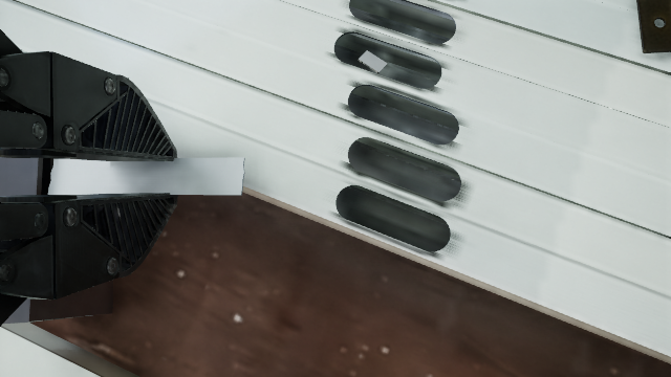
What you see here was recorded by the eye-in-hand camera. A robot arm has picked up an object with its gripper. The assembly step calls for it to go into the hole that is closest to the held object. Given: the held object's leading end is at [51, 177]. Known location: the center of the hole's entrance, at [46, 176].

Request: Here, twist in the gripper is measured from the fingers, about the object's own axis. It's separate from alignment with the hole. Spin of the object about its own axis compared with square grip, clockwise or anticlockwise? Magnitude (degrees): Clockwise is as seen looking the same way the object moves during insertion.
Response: 14° clockwise
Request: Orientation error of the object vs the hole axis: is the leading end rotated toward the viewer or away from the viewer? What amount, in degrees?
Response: 2° away
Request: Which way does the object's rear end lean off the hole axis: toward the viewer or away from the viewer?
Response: Toward
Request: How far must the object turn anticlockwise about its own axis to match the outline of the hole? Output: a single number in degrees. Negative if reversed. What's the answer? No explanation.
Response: 3
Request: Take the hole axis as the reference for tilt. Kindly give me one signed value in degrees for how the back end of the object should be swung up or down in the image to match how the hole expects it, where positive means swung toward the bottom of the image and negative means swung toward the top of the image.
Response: -4°
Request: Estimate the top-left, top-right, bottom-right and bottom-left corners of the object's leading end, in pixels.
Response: [53, 159], [54, 159], [49, 195], [47, 194]
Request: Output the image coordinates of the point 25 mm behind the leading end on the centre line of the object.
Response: [112, 176]
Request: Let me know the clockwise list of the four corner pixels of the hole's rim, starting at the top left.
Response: [43, 153], [50, 156], [48, 200], [40, 198]
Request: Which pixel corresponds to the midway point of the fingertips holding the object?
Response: [146, 177]
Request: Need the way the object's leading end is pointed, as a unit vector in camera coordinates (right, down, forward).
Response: [-0.99, 0.00, 0.12]
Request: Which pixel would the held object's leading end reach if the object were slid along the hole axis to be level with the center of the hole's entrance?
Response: [46, 177]
